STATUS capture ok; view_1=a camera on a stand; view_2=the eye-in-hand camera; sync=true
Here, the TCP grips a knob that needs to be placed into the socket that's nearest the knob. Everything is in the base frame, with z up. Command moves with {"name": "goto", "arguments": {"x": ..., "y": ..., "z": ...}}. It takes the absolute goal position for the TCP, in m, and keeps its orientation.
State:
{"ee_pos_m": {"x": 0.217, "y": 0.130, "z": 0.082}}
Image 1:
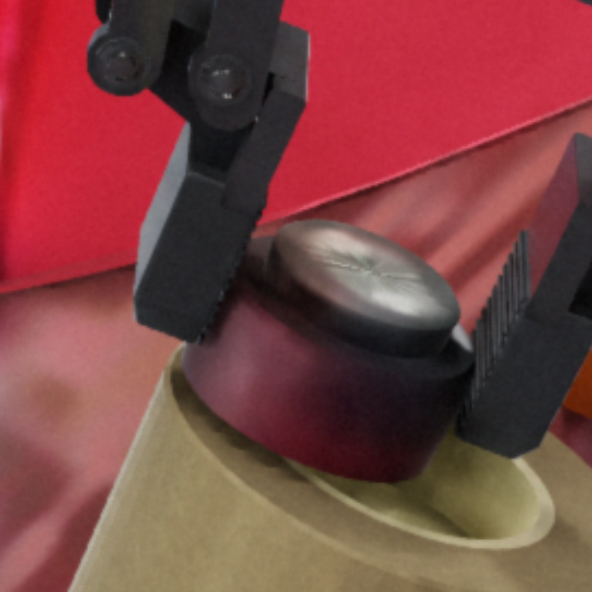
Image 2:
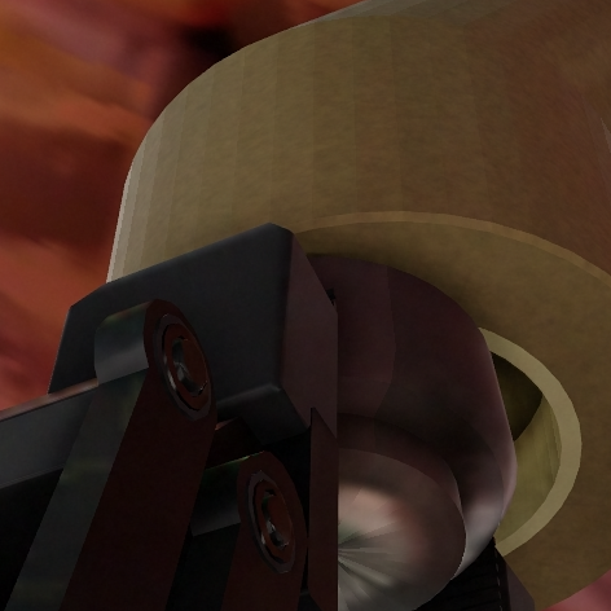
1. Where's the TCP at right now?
{"x": 0.217, "y": 0.130, "z": 0.082}
